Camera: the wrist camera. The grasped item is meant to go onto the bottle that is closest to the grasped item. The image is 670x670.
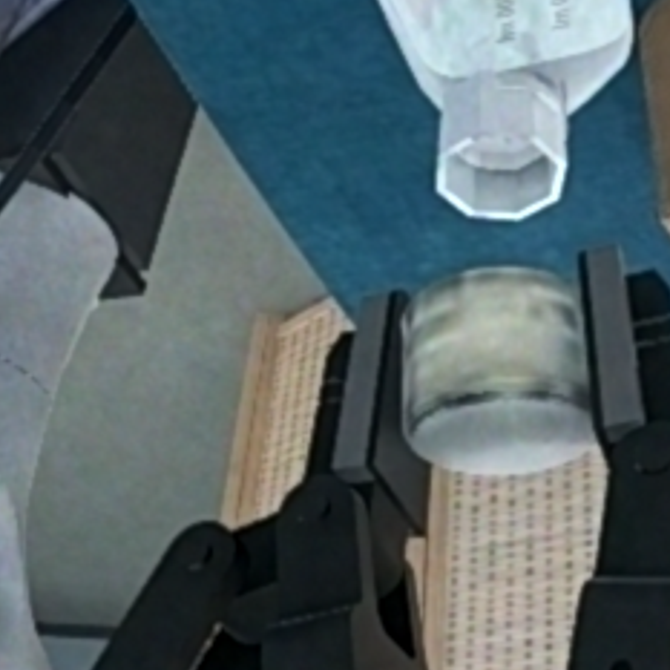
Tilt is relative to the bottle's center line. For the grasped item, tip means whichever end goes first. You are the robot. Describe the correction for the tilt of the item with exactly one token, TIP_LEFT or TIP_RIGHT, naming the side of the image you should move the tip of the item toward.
TIP_RIGHT
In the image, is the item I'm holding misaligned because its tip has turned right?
No
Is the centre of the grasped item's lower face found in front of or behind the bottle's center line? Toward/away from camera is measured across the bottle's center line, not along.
in front
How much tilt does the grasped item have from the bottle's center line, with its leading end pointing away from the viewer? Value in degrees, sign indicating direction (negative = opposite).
-2
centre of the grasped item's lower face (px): (499, 322)
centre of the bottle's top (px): (500, 177)
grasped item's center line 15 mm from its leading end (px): (504, 403)
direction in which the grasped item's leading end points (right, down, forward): [-0.02, -0.76, 0.65]
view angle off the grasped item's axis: 58°
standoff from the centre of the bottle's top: 38.9 mm
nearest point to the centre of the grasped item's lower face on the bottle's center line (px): (501, 343)
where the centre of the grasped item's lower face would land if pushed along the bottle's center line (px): (499, 154)
